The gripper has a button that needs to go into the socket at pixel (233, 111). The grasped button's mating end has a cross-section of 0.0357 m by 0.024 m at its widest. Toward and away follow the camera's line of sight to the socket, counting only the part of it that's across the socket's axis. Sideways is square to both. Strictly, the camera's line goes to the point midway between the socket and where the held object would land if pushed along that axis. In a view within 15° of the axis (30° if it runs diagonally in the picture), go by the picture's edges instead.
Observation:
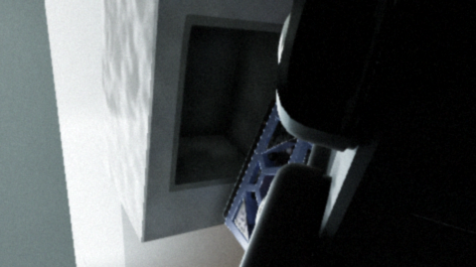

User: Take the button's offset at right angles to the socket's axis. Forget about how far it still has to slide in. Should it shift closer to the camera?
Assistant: Yes

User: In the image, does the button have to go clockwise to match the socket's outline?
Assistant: No.

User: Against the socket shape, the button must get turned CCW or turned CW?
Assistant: CCW

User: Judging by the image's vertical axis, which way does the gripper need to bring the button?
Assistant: Up

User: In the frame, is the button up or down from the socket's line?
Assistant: It's down from the line in the frame.

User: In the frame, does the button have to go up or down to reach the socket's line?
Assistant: It has to go up in the frame.
